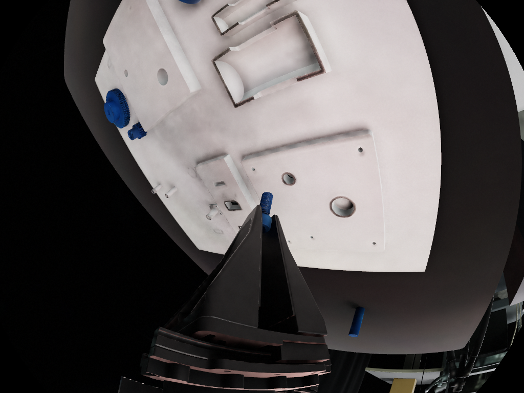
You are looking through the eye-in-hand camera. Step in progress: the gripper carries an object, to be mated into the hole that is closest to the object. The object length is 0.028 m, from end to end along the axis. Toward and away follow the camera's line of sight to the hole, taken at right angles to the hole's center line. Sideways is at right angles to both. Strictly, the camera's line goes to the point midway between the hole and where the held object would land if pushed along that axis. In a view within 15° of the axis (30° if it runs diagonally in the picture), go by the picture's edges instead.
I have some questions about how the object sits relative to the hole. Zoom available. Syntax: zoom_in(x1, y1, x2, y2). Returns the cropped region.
zoom_in(230, 130, 330, 230)
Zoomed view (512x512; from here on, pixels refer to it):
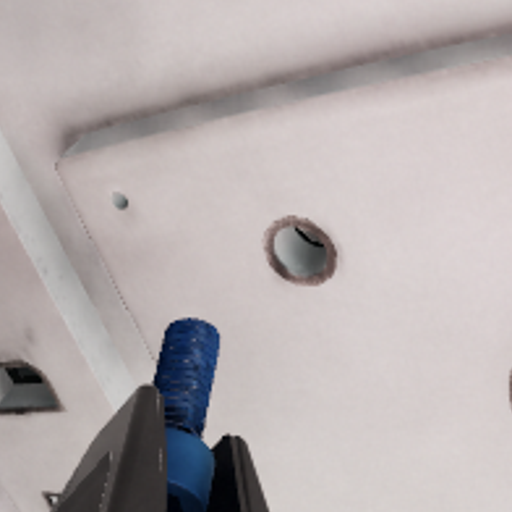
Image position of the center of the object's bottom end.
(193, 336)
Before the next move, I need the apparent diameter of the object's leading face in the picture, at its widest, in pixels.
57
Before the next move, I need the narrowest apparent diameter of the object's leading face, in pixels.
37
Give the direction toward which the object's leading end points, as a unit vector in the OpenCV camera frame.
[0.18, -0.75, 0.63]
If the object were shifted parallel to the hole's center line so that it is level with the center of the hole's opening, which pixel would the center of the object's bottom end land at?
(265, 238)
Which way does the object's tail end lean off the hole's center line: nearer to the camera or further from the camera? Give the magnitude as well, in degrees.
1 deg further
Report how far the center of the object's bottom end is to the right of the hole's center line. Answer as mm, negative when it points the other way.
-6
